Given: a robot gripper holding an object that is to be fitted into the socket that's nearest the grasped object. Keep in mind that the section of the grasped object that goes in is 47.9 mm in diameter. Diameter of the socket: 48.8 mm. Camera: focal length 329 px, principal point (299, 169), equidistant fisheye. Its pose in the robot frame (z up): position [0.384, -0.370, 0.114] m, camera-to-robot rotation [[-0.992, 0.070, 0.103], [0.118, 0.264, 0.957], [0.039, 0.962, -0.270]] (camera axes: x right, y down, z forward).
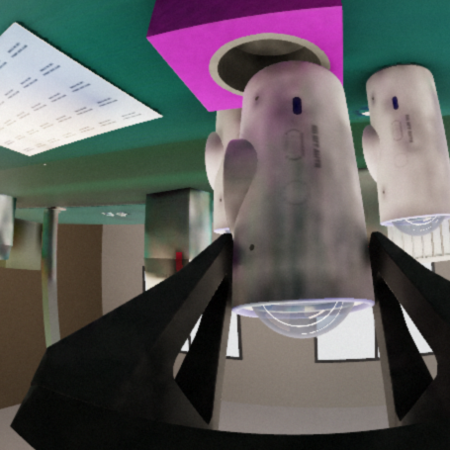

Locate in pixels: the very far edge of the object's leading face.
(293, 128)
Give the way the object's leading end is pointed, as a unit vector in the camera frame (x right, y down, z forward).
[-0.04, -0.85, 0.52]
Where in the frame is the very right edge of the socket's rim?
(321, 70)
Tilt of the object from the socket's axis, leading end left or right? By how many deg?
0°
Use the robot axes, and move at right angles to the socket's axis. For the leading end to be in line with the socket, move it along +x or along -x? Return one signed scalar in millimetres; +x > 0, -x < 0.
10
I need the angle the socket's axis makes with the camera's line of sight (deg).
57°
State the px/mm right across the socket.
2.1
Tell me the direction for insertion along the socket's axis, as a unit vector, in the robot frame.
[0.00, 0.00, -1.00]
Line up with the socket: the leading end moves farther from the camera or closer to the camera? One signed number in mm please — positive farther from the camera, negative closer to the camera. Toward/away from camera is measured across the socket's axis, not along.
-7
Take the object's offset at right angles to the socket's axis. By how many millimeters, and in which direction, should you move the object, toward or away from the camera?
7 mm toward the camera
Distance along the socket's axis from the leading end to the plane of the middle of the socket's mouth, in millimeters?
11 mm
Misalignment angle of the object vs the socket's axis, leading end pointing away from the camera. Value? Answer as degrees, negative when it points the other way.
16
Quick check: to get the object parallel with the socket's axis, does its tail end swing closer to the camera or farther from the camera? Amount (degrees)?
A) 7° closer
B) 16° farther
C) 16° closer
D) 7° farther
B
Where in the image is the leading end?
(293, 97)
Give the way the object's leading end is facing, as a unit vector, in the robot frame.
[0.04, 0.27, -0.96]
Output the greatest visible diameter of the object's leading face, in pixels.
100 px
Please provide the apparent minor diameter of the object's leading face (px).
70 px
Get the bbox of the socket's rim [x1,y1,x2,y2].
[217, 39, 321, 95]
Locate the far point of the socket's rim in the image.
(271, 95)
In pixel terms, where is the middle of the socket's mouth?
(269, 71)
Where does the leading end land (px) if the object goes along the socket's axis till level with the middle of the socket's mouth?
(293, 78)
